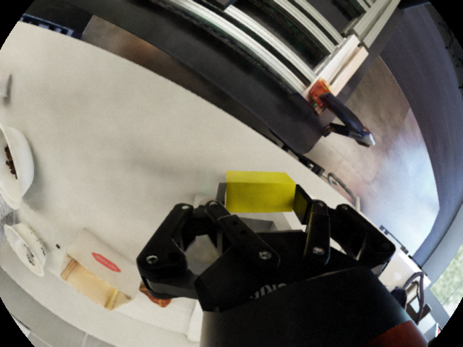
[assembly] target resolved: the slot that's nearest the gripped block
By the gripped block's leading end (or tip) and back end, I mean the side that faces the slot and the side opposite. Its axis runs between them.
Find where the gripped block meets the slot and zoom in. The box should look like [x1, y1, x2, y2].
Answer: [190, 140, 310, 260]
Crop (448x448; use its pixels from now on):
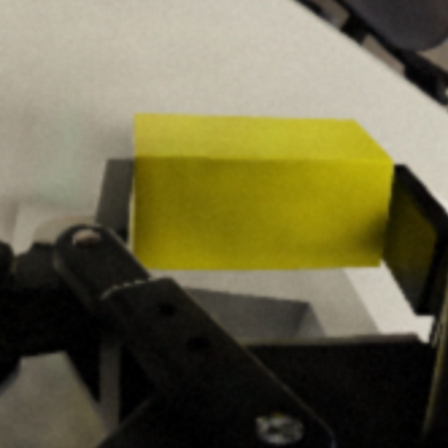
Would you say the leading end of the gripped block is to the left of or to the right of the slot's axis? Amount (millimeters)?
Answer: 0 mm
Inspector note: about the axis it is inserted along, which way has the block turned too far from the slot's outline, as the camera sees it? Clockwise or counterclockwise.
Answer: clockwise
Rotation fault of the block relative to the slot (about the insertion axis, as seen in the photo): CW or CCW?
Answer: CW
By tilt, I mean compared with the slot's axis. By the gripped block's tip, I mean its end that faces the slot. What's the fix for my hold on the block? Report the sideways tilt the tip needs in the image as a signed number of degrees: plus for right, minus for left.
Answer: -10.7°
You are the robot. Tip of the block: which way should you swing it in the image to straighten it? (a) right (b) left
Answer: b
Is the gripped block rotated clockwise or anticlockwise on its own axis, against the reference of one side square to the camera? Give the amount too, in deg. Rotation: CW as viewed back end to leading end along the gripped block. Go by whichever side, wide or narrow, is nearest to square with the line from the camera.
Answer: Anticlockwise, 11.7°
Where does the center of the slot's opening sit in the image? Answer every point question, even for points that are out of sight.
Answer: (223, 322)
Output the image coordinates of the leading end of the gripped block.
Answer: (251, 242)
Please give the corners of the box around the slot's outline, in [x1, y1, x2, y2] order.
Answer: [108, 275, 341, 366]
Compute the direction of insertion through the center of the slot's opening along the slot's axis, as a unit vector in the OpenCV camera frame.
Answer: [-0.22, 0.91, 0.34]
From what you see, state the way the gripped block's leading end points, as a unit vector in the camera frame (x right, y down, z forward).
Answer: [-0.04, 0.94, 0.33]
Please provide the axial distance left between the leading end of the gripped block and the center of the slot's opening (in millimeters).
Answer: 26 mm
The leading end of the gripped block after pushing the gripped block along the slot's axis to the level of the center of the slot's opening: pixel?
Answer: (223, 322)
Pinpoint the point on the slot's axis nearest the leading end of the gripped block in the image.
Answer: (251, 242)
